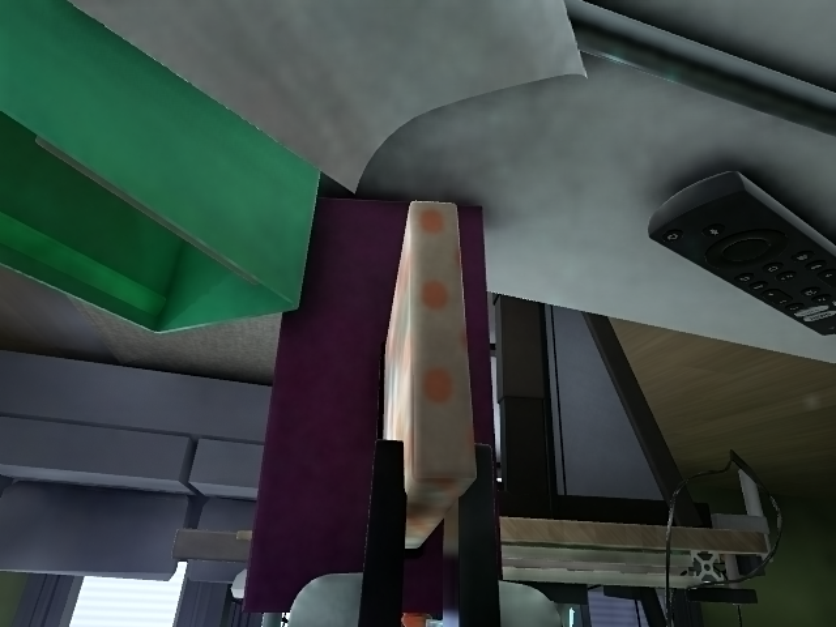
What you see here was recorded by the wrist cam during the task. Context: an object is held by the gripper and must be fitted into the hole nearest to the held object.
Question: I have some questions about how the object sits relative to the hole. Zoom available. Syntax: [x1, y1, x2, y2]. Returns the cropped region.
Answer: [160, 217, 570, 627]
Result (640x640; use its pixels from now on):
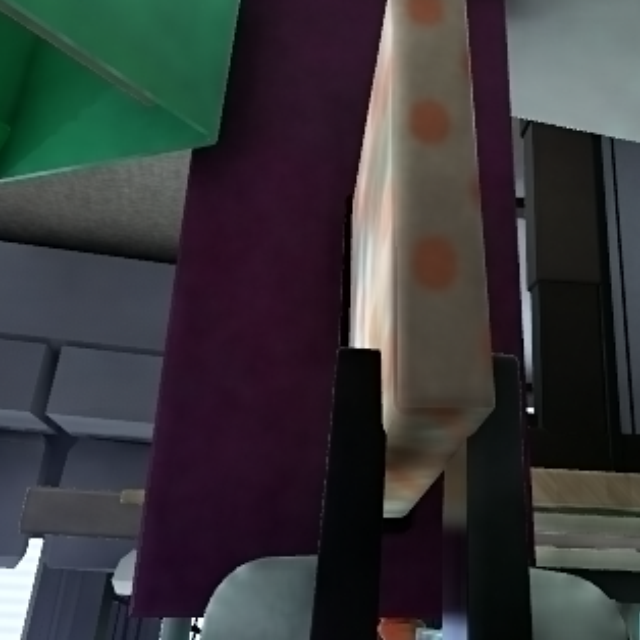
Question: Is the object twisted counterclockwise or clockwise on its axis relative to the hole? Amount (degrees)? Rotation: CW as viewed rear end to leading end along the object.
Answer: Counterclockwise, 1°
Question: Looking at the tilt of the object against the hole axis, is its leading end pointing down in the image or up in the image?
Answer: Down
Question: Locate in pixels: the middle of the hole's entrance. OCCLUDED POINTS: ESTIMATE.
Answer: (377, 348)
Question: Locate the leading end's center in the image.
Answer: (377, 344)
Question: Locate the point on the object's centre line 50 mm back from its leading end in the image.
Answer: (398, 244)
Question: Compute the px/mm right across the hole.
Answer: 4.6
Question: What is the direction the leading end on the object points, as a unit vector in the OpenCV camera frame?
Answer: [-0.10, 0.53, 0.84]
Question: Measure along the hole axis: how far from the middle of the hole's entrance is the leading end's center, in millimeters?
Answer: Unclear from nearly end-on: about 0 to 16 mm. A look from the side would settle it.
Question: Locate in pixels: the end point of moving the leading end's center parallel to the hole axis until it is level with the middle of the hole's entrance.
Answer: (376, 348)
